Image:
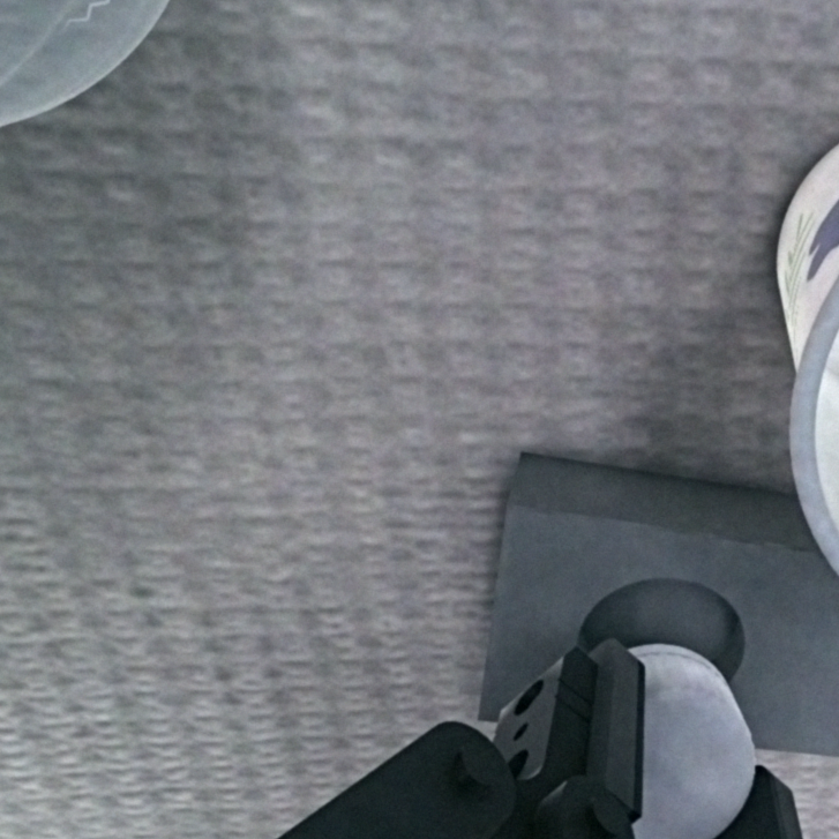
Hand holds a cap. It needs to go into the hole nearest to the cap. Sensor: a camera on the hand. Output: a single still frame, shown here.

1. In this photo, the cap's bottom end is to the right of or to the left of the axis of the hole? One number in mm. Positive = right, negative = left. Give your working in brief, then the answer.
Leading end at (651, 724), hole at (661, 648)
Gap along the axis ≈ 19.4 mm
Pushed straight in, it lands at (648, 656)
Its miss has a component of 13.1 px left
Scale that way ≈ 4.83 px/mm
Offset = 13.1 / 4.83 = 2.7 mm
=> -2.7
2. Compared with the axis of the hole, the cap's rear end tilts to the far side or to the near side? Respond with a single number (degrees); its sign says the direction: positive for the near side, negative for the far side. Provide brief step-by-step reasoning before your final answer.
If it were straight, the cap would be seen about 44° from end-on
It's seen about 30° from end-on
Its rear end leans 44 - 30 = 14° to the near side, so its leading end points to the far side
=> 14
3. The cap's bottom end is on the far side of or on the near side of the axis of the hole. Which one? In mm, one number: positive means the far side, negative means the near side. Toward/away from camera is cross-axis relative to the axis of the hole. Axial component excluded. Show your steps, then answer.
Leading end at (651, 724), hole at (661, 648)
Gap along the axis ≈ 19.4 mm
Pushed straight in, it lands at (648, 656)
Its miss has a component of 7.1 px to the far side
Scale that way ≈ 3.82 px/mm
Offset = 7.1 / 3.82 = 1.9 mm
=> 1.9
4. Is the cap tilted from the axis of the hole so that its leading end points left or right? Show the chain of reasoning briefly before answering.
Leading end at (651, 724)
10 mm back along its center line: (659, 752)
If it were straight, that would be at (652, 765)
The difference has a component of 7.7 px right
At about 5.71 px/mm, that's 7.7 / 5.71 = 1.3 mm
Its rear end leans asin(1.3 / 10) = 7° that way, so its leading end points left
=> Left
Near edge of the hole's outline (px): (658, 578)
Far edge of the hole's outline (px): (664, 712)
